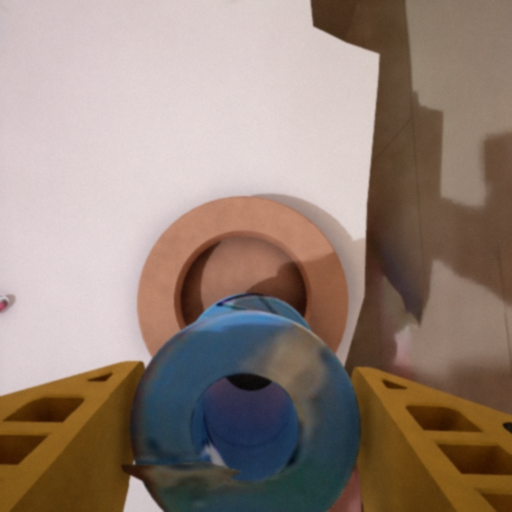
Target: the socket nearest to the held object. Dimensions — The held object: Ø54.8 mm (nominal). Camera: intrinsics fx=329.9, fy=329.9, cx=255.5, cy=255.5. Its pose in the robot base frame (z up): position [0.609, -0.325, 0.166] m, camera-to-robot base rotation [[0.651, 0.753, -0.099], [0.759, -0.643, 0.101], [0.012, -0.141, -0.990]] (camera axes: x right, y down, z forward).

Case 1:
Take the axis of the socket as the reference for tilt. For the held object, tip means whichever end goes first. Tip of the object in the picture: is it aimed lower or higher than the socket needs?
higher

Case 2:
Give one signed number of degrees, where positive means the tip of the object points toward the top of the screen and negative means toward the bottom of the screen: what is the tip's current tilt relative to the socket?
6

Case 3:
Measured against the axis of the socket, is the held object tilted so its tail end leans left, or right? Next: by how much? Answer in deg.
1° left

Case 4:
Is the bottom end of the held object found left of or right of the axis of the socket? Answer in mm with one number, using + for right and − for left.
+3.5

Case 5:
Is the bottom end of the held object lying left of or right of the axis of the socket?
Right
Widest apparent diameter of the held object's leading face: 136 px
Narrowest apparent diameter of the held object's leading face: 133 px

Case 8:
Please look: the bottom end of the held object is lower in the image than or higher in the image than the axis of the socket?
Lower

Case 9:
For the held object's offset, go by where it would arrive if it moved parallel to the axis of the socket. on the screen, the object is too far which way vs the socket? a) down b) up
a
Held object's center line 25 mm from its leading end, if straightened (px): x=250, y=372

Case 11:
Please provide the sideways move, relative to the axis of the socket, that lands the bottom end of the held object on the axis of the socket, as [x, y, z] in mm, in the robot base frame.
[-21.5, 13.8, 0.0]

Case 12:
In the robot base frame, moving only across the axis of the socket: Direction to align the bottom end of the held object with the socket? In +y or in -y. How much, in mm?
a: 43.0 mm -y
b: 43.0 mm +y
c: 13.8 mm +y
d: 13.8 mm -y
c
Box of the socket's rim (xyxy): [174, 230, 311, 369]
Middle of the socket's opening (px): x=243, y=297
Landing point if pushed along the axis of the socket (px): x=250, y=357

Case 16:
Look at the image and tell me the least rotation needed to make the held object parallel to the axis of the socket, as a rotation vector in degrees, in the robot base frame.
[-5, -4, 0]
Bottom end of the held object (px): x=250, y=360

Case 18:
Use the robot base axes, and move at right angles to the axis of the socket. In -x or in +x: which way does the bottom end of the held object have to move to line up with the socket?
-x
